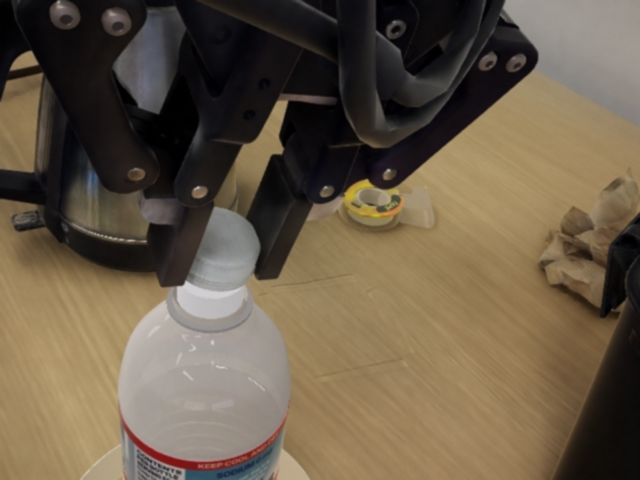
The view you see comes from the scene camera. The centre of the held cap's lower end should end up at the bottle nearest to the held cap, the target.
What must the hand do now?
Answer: Swing the held cap's back end 11° left and 5° farther from the camera, pivoting on its leading end. Then guide it straight on.
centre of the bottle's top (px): (211, 275)
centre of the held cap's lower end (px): (212, 259)
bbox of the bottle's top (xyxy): [177, 254, 245, 298]
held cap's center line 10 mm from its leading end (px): (219, 237)
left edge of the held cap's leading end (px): (168, 251)
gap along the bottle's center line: 7 mm
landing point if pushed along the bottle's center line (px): (211, 275)
